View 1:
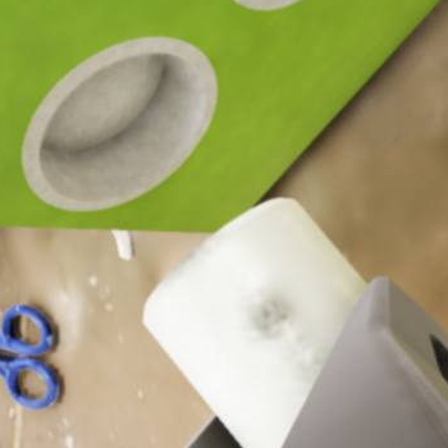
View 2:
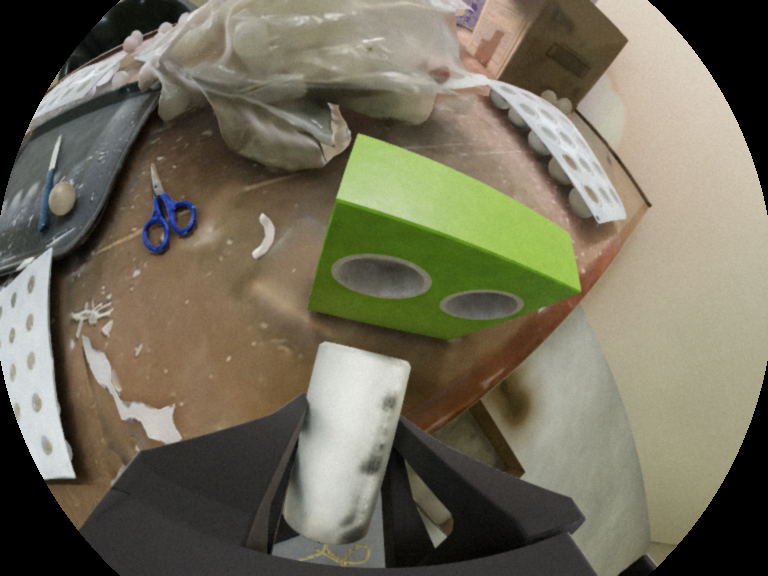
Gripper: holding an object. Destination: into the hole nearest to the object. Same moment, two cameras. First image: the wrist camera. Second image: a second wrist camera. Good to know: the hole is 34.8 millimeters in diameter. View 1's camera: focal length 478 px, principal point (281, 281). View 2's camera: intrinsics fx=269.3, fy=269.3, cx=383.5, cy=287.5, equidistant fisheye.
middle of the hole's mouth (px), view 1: (130, 135)
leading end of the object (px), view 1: (217, 257)
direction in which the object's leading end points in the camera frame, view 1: [-0.64, -0.77, 0.07]
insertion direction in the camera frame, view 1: [-0.63, -0.75, 0.22]
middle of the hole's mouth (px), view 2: (380, 279)
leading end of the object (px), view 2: (365, 352)
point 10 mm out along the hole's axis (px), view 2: (377, 303)
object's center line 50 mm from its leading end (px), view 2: (336, 477)
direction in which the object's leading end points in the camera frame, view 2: [0.22, -0.93, 0.28]
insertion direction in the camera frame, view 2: [0.13, -0.91, 0.39]
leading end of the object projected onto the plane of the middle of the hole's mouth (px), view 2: (377, 278)
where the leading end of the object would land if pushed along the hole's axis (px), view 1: (124, 141)
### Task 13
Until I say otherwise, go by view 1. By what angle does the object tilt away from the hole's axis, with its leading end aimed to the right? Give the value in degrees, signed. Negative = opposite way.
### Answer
0
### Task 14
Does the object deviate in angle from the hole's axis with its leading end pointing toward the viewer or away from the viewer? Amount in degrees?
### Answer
toward, 8°
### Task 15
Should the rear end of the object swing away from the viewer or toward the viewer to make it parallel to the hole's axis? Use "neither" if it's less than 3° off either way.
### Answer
toward
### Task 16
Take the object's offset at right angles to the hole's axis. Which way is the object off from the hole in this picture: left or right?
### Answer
left
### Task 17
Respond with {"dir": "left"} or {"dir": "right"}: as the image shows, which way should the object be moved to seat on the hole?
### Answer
{"dir": "right"}
